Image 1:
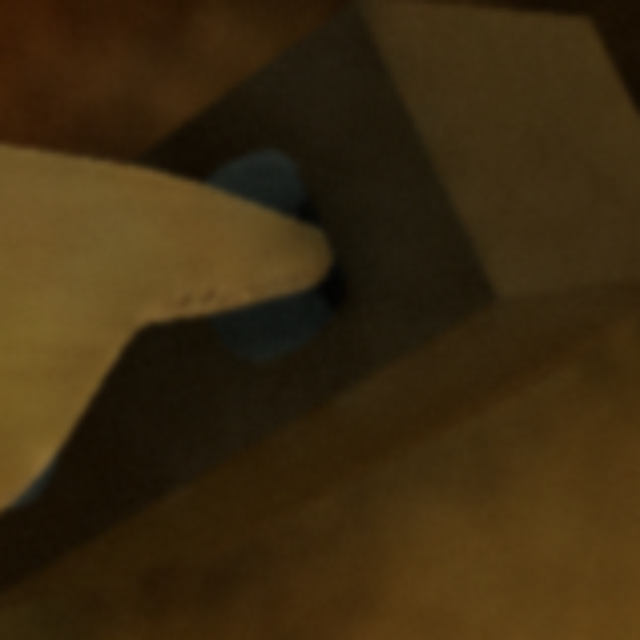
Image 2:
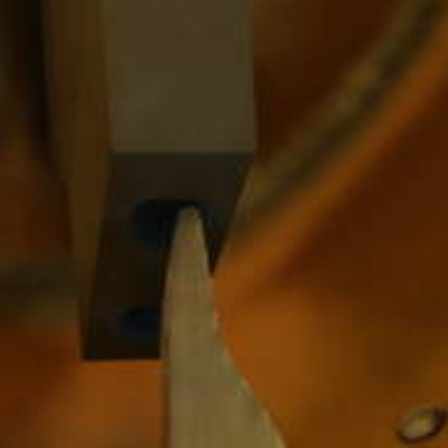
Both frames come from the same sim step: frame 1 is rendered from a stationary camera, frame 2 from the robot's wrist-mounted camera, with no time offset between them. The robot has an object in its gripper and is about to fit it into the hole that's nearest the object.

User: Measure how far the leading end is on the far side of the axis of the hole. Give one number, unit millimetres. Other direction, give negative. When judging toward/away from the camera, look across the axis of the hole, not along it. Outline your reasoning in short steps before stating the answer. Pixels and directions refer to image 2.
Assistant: Image 2: leading end at x=187, y=215, hole at x=167, y=224
Image 1: leading end at x=305, y=262, hole at x=259, y=255
Let g be the gap along the axis, d the offset away from image 2's camera, and s the offset to the right in image 2
s ≈ 3.6 mm
In image 2 it looks -0.8 mm out along the axis: 0.84 g + 0.55 d - 0.01 s = -0.8
In image 1 it looks 0.8 mm across the axis (down is positive): 0.6 d + 0.8 s = 0.8
Solving: g = 1.4 mm, d = -3.5 mm
Answer: -3.5

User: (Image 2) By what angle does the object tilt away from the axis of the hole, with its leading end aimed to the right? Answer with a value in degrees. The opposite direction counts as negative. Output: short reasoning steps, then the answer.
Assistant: Leading end at x=187, y=215
30 mm back along its center line: x=188, y=391
If it were straight, that would be at x=198, y=398
The difference has a component of 9.8 px to the left
At about 5.85 px/mm, that's 9.8 / 5.85 = 1.7 mm
Its rear end leans asin(1.7 / 30) = 3° that way, so its leading end points to the right
Answer: 3

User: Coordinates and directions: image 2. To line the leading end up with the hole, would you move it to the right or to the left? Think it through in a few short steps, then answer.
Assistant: Leading end at x=187, y=215, hole at x=167, y=224
Gap along the axis ≈ 1.4 mm
Pushed straight in, it lands at x=187, y=206
Its miss has a component of 20.9 px to the right
Scale that way ≈ 5.85 px/mm
Offset = 20.9 / 5.85 = 3.6 mm
Answer: left

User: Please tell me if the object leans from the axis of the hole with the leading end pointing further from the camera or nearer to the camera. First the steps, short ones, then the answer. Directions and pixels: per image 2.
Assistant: If it were straight, the object would be seen about 56° from end-on
It's seen about 52° from end-on
Its rear end leans 56 - 52 = 4° nearer to the camera, so its leading end points further from the camera
Answer: further
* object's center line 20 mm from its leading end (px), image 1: x=127, y=249
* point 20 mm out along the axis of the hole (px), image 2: x=175, y=344
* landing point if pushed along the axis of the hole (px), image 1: x=317, y=261
